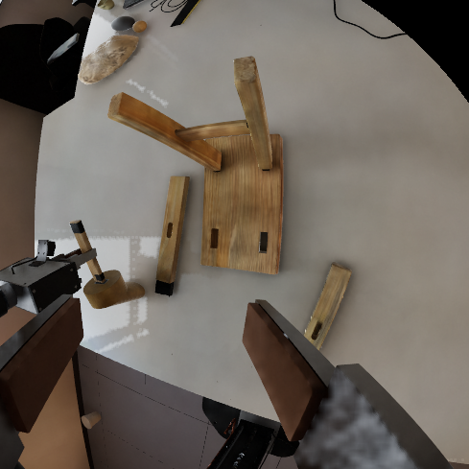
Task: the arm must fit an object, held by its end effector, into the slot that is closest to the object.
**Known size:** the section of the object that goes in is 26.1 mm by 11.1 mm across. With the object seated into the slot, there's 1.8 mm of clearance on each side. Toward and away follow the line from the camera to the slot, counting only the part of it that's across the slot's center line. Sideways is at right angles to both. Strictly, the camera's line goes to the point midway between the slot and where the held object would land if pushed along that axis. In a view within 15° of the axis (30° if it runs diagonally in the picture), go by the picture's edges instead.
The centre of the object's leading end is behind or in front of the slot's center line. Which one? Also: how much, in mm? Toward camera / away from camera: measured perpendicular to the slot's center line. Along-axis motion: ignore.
Unclear from this view: somewhere between 16.0 mm in front and 5.0 mm behind. A closer look or another angle would help.
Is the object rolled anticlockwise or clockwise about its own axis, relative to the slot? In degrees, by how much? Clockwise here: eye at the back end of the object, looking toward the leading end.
Unclear from this view: somewhere between 23 degrees clockwise and 14 degrees anticlockwise. A closer look or another angle would help.
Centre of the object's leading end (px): (100,280)
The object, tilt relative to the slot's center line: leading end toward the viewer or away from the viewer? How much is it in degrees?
Away, 8 degrees
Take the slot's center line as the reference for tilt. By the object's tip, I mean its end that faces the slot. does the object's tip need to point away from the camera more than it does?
no
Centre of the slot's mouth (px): (101,281)
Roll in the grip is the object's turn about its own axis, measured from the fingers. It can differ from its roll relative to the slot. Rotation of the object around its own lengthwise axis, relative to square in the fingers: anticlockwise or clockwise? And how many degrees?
Can't tell exactly from this view: probably between 11 degrees clockwise and 25 degrees anticlockwise. I'd look again from closer, or from another side.
